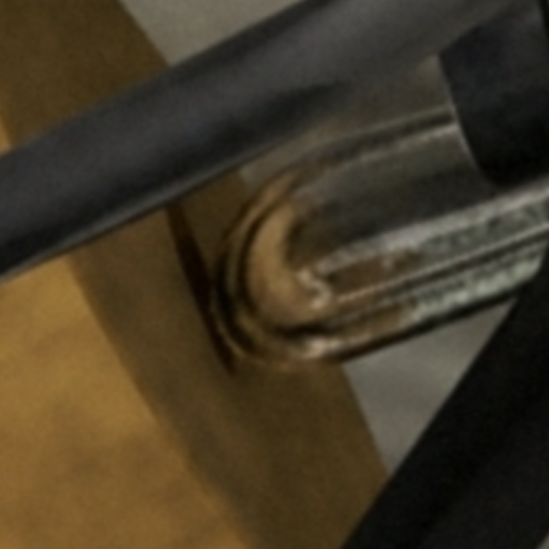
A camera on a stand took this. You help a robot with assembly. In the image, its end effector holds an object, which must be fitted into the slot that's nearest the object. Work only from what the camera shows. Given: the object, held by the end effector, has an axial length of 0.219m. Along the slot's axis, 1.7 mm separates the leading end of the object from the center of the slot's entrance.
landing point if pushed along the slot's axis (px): [198, 293]
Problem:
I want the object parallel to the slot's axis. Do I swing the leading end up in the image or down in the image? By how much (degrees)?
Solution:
11° down
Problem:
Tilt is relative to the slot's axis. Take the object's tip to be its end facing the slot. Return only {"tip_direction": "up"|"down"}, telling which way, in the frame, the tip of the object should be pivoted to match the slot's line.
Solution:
{"tip_direction": "down"}
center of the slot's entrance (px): [197, 274]
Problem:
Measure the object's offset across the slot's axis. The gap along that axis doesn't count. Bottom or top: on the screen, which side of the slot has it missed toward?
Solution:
bottom
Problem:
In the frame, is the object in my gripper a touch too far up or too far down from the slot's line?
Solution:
down
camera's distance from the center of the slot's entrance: 56.0 cm
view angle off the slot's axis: 78°
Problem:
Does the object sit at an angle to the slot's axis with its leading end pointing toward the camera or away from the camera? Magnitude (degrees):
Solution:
17° away
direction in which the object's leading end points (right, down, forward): [-0.87, 0.27, 0.42]
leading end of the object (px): [216, 283]
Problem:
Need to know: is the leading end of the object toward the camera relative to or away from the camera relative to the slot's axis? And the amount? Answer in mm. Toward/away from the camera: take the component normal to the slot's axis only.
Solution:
3.1 mm toward
